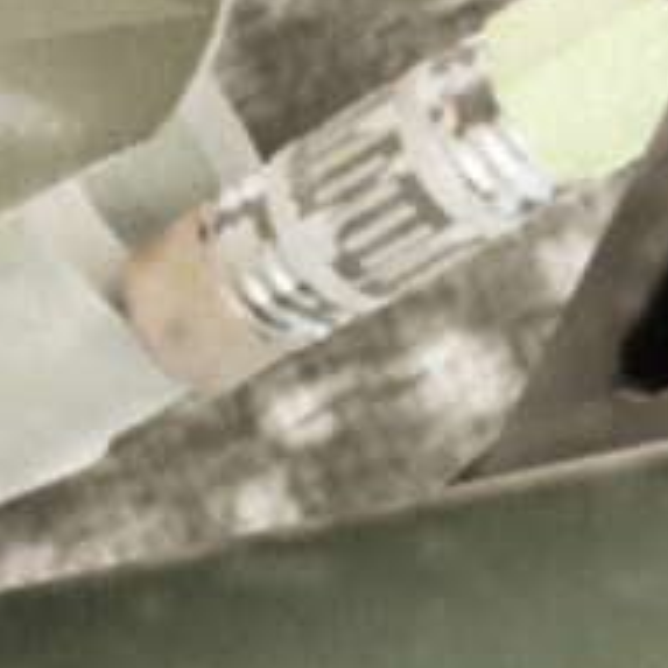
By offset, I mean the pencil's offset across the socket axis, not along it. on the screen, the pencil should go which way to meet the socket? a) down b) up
b
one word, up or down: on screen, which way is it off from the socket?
down
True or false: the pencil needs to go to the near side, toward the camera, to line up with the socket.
False
